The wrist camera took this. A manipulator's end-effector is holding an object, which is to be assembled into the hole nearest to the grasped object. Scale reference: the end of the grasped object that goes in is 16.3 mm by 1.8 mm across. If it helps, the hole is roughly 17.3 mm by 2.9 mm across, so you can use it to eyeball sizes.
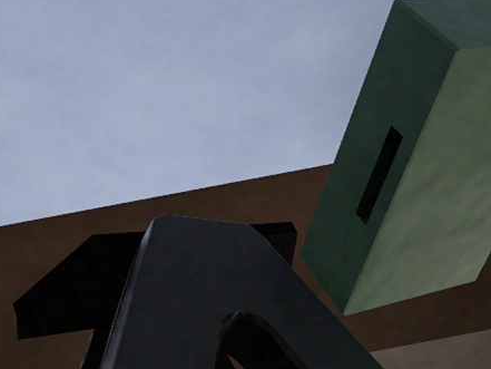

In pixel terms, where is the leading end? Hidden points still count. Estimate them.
(294, 254)

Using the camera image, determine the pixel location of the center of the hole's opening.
(378, 176)

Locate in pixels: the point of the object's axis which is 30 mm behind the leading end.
(78, 296)

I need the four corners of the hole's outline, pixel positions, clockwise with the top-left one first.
(391, 125), (403, 136), (366, 225), (355, 212)

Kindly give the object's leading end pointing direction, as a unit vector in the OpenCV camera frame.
[0.89, -0.08, 0.44]

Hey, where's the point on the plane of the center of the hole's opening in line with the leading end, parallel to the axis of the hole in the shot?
(408, 229)

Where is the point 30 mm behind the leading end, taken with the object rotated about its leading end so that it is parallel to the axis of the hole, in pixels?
(81, 300)

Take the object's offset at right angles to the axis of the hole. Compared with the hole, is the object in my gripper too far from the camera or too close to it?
It's too close to the camera.

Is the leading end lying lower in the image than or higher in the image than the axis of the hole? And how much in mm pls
Lower, 8 mm

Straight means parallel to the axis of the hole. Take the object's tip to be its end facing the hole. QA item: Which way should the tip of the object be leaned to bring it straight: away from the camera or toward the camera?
The tip should be leaned 2° away from the camera.

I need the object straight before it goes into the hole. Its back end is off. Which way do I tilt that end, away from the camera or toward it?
Toward the camera.

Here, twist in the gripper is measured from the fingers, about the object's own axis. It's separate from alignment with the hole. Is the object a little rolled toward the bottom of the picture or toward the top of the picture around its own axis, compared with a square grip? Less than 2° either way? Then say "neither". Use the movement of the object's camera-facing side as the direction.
neither

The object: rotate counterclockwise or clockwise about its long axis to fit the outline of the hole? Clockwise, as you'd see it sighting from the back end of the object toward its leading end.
Counterclockwise

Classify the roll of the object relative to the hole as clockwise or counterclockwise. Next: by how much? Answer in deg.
Clockwise, 8°
